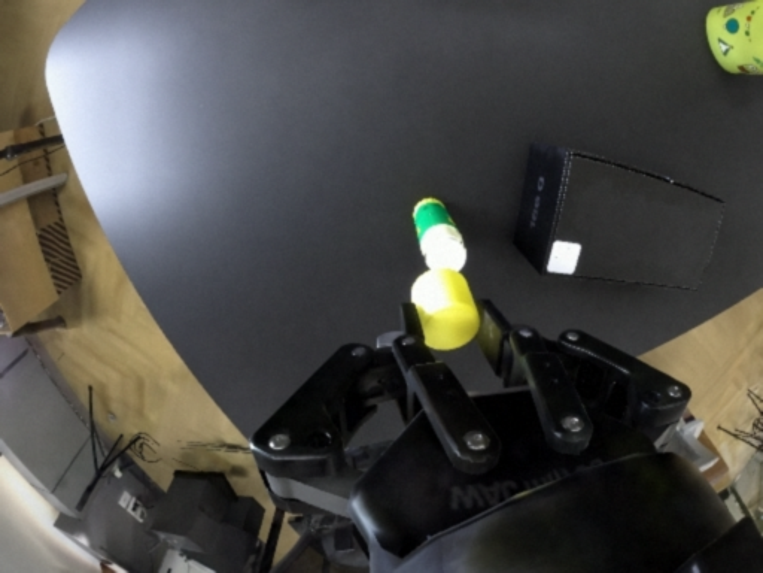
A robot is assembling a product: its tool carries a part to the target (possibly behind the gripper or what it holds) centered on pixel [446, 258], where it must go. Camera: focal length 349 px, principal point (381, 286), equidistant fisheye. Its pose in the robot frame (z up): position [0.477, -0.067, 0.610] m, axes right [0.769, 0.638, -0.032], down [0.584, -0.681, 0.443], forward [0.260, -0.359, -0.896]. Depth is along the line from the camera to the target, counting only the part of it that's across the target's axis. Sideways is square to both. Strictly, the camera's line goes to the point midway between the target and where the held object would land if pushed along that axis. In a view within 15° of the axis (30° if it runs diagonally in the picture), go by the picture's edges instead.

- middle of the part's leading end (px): (439, 292)
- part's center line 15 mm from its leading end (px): (444, 309)
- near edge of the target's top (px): (441, 240)
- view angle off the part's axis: 38°
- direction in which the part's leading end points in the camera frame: [-0.03, -0.59, 0.81]
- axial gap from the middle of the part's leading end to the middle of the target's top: 35.5 mm
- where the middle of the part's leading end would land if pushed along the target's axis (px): (433, 266)
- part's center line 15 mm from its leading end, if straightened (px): (443, 305)

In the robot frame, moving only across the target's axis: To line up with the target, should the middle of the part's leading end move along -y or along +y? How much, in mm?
9.6 mm +y

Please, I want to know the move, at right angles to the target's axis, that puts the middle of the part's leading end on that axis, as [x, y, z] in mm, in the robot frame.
[2.9, 9.6, 0.0]

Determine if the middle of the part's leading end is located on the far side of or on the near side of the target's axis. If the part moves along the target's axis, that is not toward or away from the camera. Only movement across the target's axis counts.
far side

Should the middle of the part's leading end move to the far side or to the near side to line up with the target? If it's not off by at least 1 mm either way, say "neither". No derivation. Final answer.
near side

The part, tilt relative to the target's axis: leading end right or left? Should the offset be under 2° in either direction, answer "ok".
ok

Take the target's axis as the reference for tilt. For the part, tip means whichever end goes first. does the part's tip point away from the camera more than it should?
no
